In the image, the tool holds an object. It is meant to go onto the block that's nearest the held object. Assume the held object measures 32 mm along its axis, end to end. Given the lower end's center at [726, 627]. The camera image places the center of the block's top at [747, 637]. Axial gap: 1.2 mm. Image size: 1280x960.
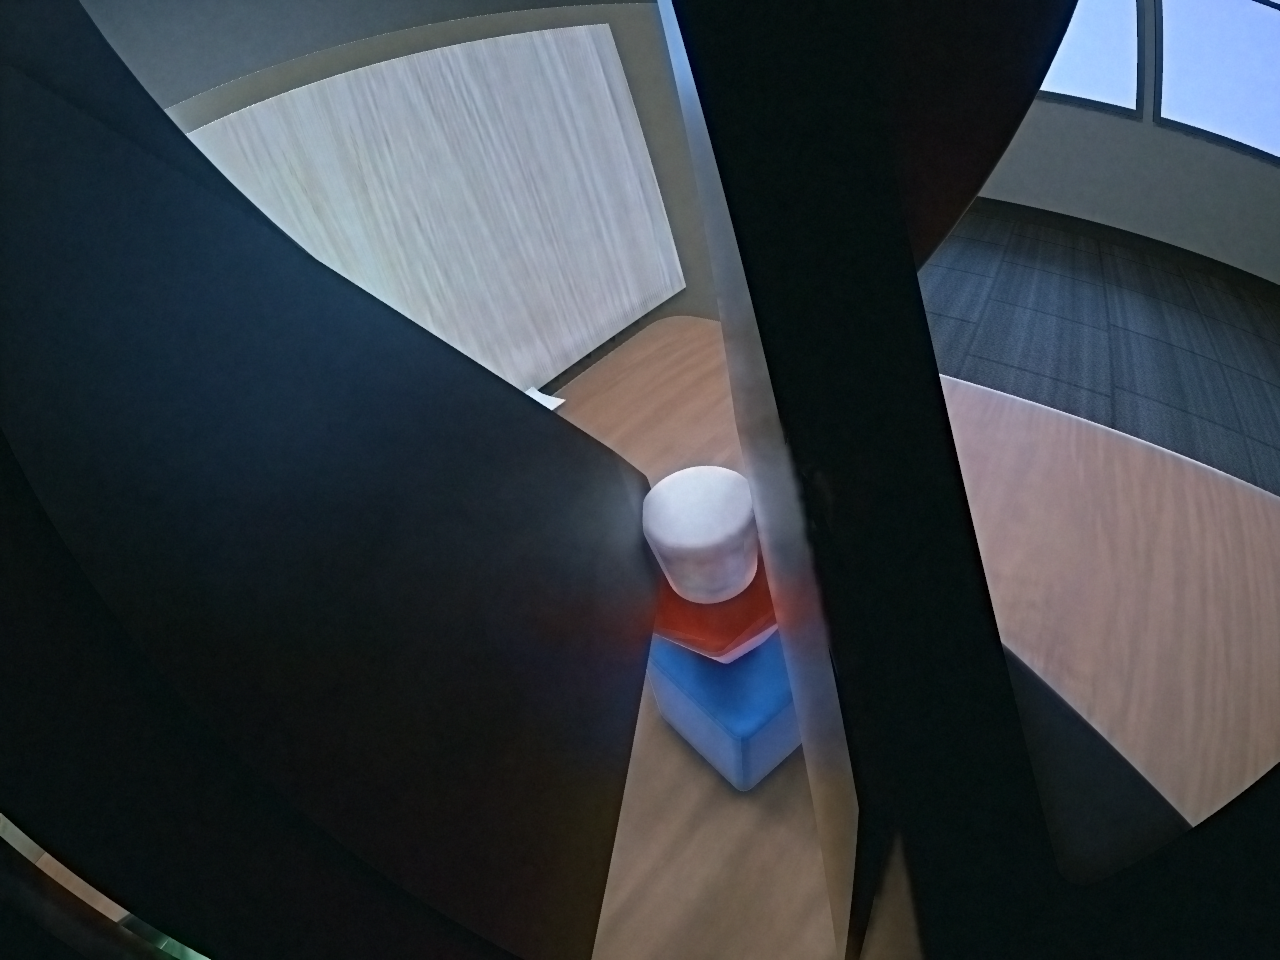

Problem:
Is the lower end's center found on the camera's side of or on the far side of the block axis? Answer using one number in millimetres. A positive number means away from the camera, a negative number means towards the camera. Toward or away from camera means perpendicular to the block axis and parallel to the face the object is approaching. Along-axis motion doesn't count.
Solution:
1.6
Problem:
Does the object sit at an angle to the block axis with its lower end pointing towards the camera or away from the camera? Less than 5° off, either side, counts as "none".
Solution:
none
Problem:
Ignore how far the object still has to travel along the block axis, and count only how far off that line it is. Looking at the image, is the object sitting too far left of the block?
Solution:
Yes
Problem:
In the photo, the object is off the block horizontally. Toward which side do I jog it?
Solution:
The right side
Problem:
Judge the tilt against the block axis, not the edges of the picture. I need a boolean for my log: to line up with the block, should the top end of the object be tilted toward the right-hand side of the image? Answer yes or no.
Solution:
yes
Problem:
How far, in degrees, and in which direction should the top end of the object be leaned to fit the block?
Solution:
4.2° to the right
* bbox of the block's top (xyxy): [634, 551, 860, 742]
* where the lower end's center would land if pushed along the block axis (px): [726, 631]
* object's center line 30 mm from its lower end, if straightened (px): [714, 510]
